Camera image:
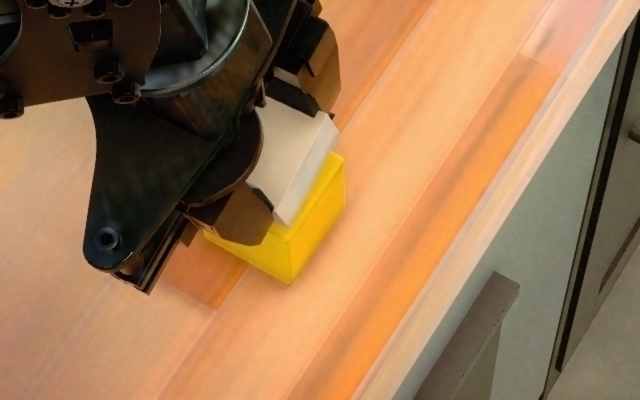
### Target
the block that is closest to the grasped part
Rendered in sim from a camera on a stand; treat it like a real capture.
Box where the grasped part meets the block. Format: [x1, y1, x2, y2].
[180, 40, 470, 330]
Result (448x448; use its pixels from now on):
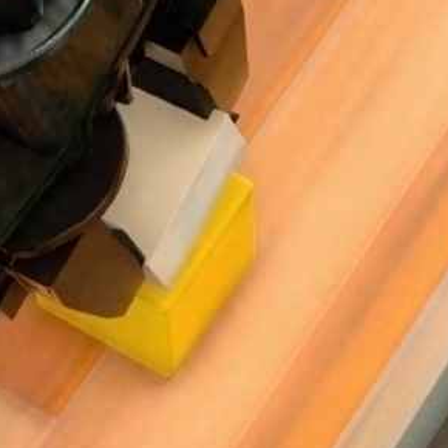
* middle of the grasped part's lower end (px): (135, 185)
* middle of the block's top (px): (138, 206)
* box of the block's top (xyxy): [20, 104, 257, 313]
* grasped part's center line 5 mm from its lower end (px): (128, 175)
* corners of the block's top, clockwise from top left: (113, 104), (257, 180), (165, 313), (20, 233)
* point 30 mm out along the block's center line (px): (129, 121)
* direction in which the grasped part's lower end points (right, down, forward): [0.23, 0.30, 0.93]
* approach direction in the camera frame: [0.03, 0.45, 0.89]
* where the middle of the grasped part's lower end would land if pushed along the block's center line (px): (138, 208)
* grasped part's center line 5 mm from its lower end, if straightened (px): (134, 171)

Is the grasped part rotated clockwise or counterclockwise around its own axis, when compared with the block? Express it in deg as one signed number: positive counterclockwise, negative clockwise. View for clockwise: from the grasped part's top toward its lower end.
3

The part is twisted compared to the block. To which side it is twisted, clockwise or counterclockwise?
Counterclockwise

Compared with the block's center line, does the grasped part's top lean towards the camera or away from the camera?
towards

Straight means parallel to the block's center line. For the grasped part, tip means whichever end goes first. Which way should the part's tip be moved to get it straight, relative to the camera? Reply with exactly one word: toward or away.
toward

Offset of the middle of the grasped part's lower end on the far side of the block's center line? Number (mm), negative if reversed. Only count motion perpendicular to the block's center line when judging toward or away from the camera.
-0.3

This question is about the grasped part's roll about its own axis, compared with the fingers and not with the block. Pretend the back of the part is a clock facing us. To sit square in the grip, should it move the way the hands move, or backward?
It should move the way the hands move, 2°.

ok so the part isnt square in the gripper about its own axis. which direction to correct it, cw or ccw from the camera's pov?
cw

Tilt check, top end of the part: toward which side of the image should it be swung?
Right

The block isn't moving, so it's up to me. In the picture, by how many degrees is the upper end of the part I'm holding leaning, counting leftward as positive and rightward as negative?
13°
